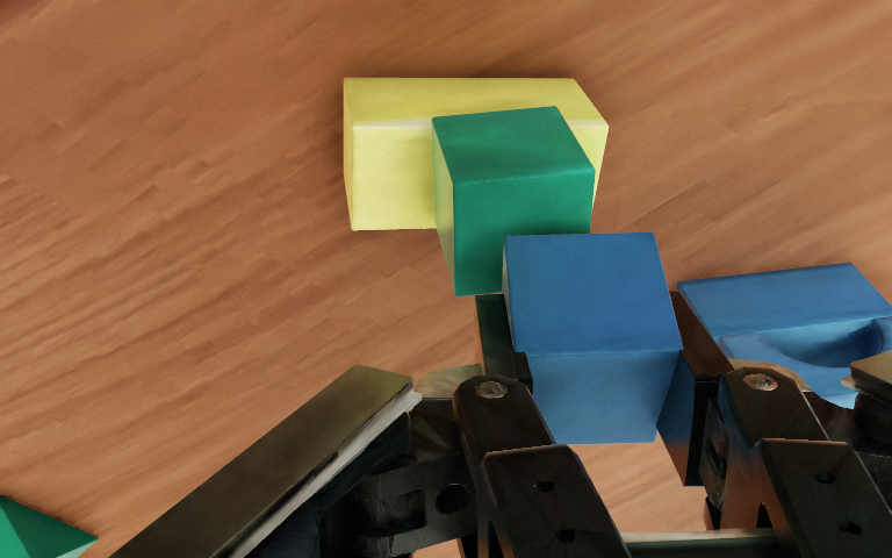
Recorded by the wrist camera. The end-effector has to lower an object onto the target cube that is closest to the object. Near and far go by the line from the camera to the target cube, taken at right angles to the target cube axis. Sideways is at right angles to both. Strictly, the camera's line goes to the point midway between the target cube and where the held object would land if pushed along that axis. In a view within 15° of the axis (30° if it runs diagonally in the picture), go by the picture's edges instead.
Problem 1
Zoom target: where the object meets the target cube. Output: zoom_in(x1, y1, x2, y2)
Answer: zoom_in(410, 80, 810, 480)
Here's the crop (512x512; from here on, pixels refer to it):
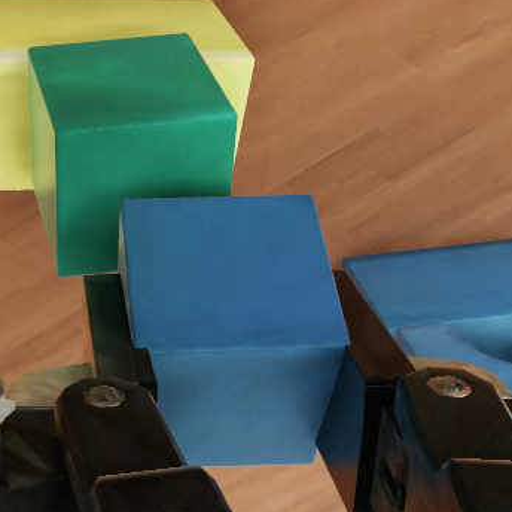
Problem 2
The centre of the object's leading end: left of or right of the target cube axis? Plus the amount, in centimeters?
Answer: right, 0.51 cm
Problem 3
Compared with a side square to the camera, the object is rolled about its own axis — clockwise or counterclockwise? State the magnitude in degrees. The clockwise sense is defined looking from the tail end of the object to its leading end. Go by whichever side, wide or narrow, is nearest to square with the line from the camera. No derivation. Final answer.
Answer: clockwise, 11.3°
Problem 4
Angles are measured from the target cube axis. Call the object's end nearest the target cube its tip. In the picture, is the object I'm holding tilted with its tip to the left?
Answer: No
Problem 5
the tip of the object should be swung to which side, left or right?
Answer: left
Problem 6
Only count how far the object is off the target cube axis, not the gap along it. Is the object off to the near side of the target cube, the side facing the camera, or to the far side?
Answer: far
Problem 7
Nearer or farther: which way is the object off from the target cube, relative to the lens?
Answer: Farther
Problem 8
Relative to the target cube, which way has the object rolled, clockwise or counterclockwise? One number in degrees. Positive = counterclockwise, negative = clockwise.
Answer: 0.8
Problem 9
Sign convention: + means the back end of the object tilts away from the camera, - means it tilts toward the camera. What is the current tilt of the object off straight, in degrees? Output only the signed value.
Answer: +7.3
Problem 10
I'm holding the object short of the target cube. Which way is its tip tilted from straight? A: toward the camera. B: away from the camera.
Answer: A
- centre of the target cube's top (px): (145, 200)
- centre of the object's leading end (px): (207, 261)
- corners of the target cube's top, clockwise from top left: (54, 131), (241, 113), (226, 260), (57, 280)
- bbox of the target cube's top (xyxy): [54, 113, 241, 280]
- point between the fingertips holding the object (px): (209, 328)
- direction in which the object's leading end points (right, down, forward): [-0.02, -0.74, 0.67]
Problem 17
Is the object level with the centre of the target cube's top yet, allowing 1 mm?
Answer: no
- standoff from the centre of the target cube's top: 0.92 cm
